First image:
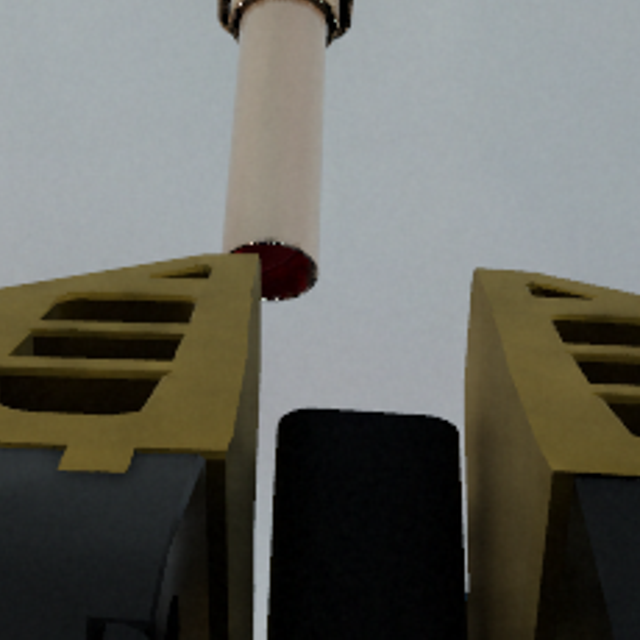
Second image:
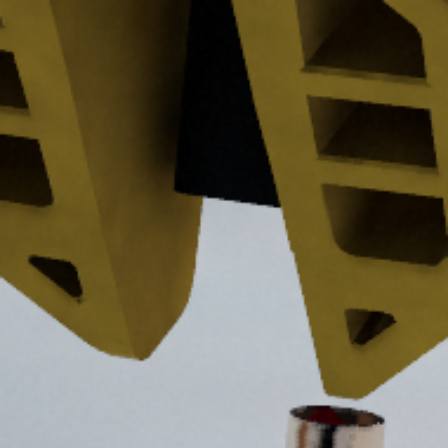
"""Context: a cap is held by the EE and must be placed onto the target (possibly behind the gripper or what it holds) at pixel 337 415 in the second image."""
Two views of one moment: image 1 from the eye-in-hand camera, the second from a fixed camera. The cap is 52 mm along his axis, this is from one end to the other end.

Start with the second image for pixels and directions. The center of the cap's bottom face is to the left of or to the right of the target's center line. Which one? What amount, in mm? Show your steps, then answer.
Leading end at (267, 194), target at (337, 415)
Gap along the axis ≈ 19.9 mm
Pushed straight on, it lands at (246, 402)
Its miss has a component of 91.5 px to the left
Scale that way ≈ 10.66 px/mm
Offset = 91.5 / 10.66 = 8.6 mm
So: left, 8.6 mm
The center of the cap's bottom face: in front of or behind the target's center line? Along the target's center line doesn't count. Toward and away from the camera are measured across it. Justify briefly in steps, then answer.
The second image: leading end at (267, 194), target at (337, 415)
The first image: leading end at (364, 460), target at (269, 272)
Let g be the gap along the axis, d the offset away from the second image's camera, and s the offset to the right in the second image
s ≈ -8.6 mm
In the second image it looks 19.9 mm out along the axis: 0.98 g + 0.2 d = 19.9
In the first image it looks 15.1 mm out along the axis: 0.79 g + 0.58 d + 0.21 s = 15.1
Solving: g = 19.9 mm, d = 2.1 mm
So: behind
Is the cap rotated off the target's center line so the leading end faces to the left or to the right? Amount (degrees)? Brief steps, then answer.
Leading end at (267, 194)
10 mm back along its center line: (277, 88)
If it were straight, that would be at (277, 88)
The difference has a component of 0.3 px to the left
At about 10.77 px/mm, that's 0.3 / 10.77 = 0.0 mm
Its back end leans asin(0.0 / 10) = 0° that way
So: 0°
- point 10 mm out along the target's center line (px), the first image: (264, 361)
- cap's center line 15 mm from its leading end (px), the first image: (363, 628)
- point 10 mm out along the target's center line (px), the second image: (347, 310)
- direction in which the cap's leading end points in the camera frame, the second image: [-0.10, 0.99, 0.12]
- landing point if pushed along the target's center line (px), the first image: (365, 272)
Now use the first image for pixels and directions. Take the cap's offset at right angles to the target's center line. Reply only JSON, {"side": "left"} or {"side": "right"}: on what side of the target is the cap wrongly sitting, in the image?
{"side": "right"}
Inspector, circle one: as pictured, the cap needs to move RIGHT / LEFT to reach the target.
Left
